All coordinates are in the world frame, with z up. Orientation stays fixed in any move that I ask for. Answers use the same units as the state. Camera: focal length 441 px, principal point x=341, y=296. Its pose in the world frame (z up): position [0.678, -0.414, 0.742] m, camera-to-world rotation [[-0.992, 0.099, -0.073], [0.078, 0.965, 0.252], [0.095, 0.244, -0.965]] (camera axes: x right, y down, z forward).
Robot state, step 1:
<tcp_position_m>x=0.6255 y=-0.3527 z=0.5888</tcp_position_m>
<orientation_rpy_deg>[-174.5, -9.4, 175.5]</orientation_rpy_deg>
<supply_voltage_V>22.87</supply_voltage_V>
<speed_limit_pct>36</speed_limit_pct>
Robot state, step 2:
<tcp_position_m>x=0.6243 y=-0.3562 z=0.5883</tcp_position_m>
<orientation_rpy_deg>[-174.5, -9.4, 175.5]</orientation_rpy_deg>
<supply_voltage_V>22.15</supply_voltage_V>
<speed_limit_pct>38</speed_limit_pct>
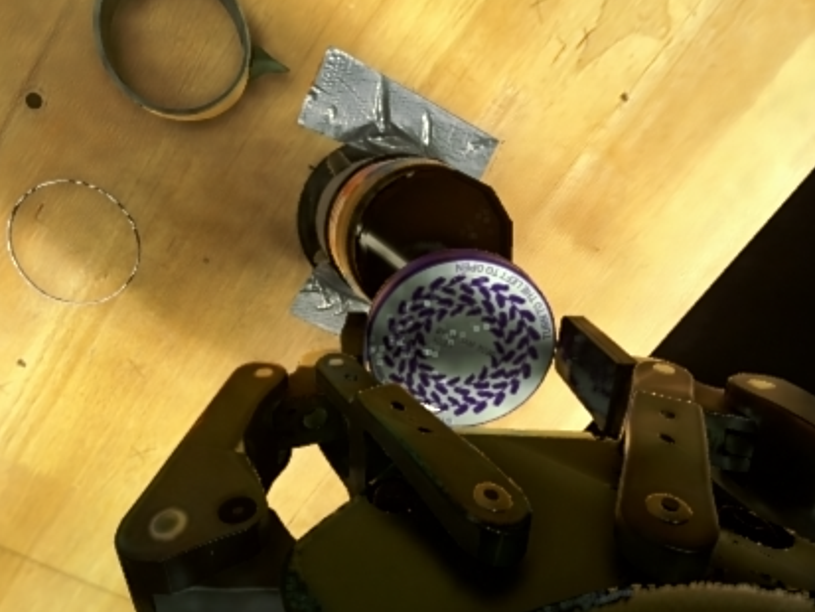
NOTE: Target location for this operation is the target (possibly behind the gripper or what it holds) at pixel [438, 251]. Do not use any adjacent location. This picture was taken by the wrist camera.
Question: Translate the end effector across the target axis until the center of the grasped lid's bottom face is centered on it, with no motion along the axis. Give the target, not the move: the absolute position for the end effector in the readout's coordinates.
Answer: x=0.6256 y=-0.3862 z=0.5883

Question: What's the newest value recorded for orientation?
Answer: [-174.5, -9.4, 175.5]
